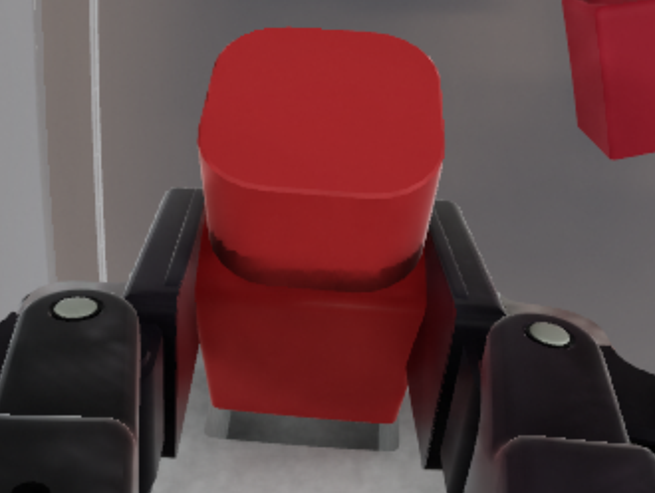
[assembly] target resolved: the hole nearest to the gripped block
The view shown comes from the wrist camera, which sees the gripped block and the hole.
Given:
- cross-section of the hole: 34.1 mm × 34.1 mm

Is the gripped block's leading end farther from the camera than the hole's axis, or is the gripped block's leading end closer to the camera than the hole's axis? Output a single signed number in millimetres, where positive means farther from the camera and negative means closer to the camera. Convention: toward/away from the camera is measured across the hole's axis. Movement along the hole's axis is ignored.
0
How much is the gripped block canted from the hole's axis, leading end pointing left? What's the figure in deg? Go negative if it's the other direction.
0
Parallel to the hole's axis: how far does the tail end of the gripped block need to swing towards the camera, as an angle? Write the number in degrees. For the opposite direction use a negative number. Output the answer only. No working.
-10
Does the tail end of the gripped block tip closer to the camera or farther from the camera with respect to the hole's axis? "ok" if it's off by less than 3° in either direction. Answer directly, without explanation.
closer
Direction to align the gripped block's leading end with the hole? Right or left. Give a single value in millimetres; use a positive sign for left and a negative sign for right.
0
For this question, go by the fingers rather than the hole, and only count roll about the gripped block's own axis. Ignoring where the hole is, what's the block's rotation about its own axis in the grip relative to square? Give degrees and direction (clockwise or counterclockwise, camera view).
2° clockwise
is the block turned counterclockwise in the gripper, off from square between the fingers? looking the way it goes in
no
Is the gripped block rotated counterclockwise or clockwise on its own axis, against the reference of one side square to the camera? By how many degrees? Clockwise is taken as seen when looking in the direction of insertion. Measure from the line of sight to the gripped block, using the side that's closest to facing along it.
2° clockwise
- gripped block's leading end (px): (311,337)
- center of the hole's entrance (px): (307,367)
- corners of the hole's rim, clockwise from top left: (229,293), (397,305), (399,451), (202,436)
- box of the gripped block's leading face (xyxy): [210, 258, 401, 425]
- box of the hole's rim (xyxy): [202, 293, 399, 451]
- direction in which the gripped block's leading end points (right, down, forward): [0.04, 0.67, 0.75]
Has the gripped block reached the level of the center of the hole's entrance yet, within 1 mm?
no
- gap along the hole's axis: 9 mm
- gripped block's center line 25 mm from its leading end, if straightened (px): (318,235)
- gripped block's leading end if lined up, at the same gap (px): (309,339)
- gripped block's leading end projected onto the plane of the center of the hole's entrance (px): (309,365)
